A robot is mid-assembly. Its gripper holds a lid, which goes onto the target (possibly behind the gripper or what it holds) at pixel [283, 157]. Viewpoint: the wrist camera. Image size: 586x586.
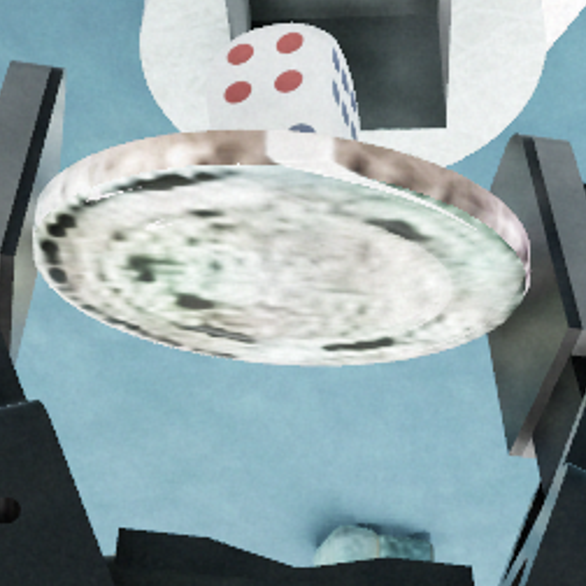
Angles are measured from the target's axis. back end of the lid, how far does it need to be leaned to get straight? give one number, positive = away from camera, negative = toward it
-11.4°
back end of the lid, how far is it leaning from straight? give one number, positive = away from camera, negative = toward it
+11.4°
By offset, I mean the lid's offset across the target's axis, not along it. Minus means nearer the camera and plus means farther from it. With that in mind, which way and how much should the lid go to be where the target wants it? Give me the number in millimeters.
+4.8 mm
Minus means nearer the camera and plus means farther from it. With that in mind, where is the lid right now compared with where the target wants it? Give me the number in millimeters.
-4.8 mm
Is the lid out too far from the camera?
No
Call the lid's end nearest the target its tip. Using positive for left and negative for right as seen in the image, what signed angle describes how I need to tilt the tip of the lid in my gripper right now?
2.3°
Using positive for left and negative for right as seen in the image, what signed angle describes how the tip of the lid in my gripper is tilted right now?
-2.3°
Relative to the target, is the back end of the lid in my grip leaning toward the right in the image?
No
